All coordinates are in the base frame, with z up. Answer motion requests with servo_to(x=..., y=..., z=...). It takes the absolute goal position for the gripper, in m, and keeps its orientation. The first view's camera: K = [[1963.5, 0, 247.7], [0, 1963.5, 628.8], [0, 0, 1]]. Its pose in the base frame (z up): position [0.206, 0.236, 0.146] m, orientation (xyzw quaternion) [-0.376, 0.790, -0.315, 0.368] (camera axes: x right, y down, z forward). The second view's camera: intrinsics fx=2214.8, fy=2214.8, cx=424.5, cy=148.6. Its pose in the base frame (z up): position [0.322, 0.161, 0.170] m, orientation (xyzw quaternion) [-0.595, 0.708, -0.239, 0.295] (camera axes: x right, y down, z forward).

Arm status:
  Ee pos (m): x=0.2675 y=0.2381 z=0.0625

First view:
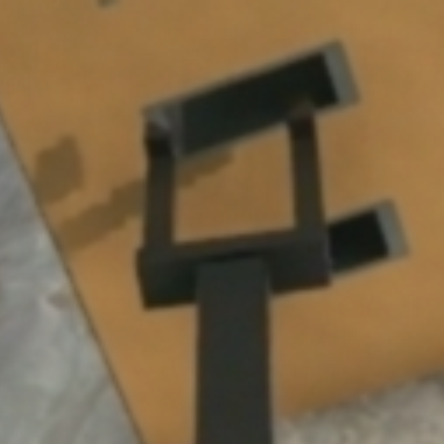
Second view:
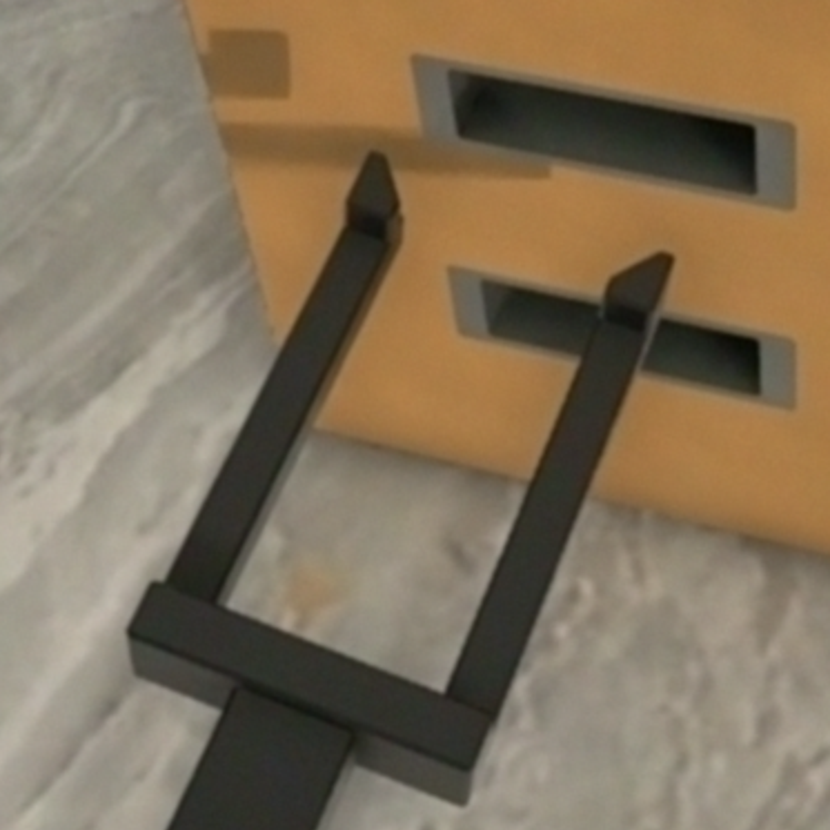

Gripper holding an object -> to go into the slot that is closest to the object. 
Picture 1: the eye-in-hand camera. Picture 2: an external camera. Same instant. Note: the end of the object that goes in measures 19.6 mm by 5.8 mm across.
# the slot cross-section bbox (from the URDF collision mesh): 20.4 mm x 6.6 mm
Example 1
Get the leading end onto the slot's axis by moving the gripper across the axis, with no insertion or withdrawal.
servo_to(x=0.2665, y=0.2362, z=0.0617)
